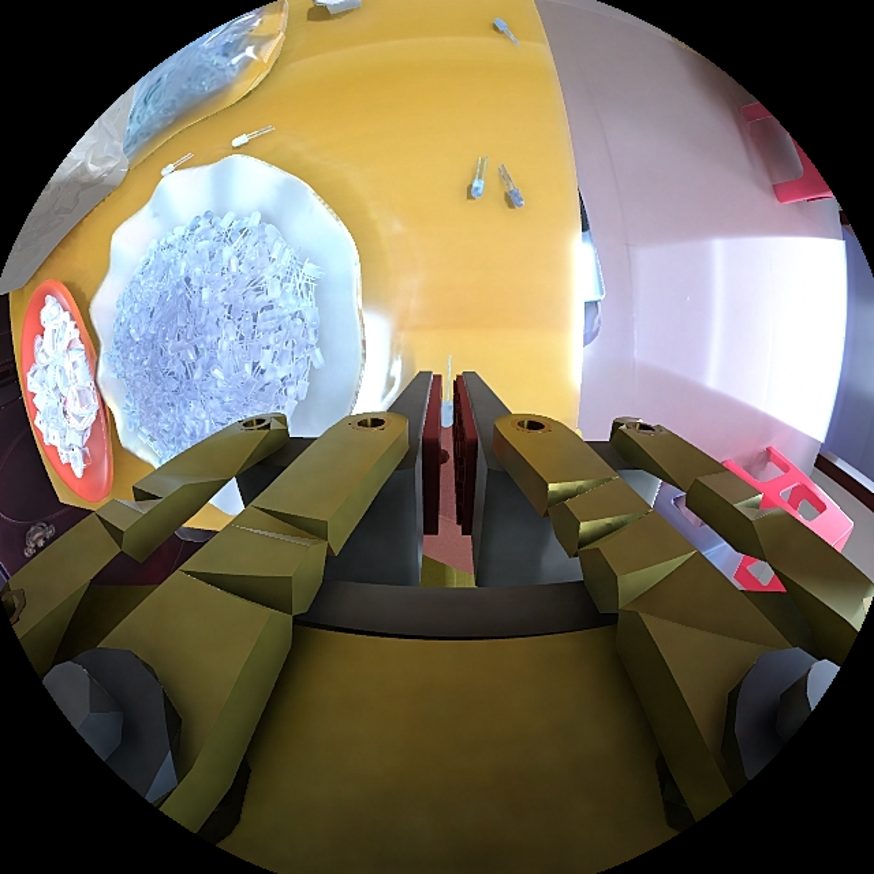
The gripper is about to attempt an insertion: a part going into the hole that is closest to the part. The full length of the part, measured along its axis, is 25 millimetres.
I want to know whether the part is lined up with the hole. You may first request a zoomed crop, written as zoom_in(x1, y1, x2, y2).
zoom_in(380, 340, 530, 490)
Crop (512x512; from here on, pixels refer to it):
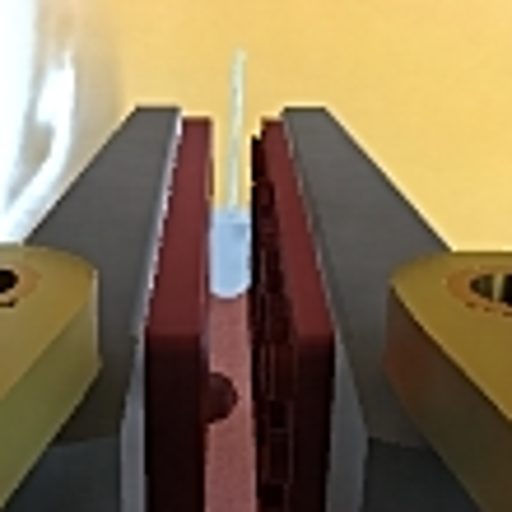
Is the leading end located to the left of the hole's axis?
no
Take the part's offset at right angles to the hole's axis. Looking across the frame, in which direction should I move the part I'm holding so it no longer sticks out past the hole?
To the left.
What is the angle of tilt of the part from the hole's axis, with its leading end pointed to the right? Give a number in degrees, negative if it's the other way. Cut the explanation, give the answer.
1
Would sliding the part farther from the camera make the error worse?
Yes
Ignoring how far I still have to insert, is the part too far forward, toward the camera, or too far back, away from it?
It's too far back.
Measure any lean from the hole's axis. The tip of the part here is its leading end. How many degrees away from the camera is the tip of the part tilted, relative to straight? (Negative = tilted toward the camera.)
-24°
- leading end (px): (227, 295)
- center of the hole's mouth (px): (201, 395)
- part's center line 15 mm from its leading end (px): (233, 151)
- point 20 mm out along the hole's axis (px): (210, 258)
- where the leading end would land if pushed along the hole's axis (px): (221, 368)
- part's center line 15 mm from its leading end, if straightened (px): (236, 180)
